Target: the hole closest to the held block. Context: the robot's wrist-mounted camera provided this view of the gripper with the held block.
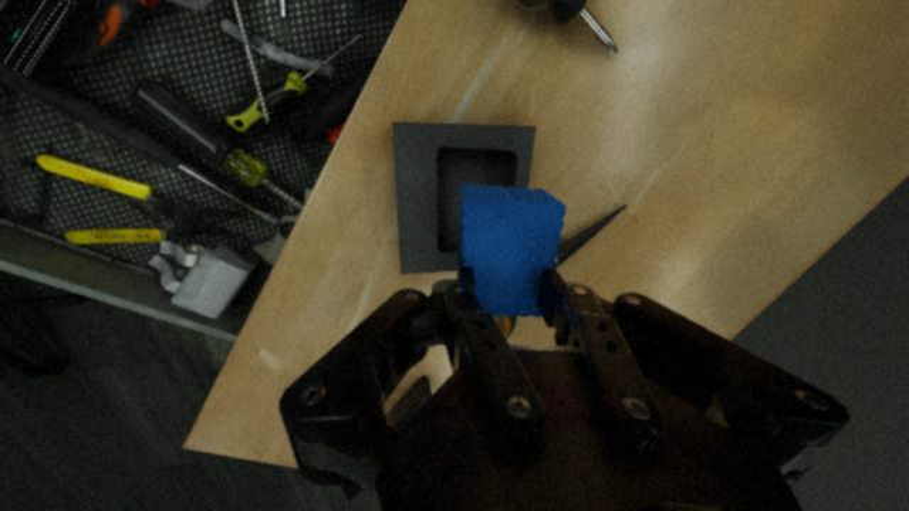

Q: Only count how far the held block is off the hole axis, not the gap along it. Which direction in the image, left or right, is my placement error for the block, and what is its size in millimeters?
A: Right, 6.5 mm

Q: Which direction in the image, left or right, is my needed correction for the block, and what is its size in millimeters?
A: Left, 6.5 mm

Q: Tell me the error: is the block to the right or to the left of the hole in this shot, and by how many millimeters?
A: To the right, 6.5 millimeters

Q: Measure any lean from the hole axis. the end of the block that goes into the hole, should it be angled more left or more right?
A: left

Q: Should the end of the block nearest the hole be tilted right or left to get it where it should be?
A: left

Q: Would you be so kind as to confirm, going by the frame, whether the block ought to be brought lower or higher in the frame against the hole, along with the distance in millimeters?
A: Higher, 14.8 mm

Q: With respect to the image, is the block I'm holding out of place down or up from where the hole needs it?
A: down

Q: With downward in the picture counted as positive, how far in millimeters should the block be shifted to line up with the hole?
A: -14.8 mm
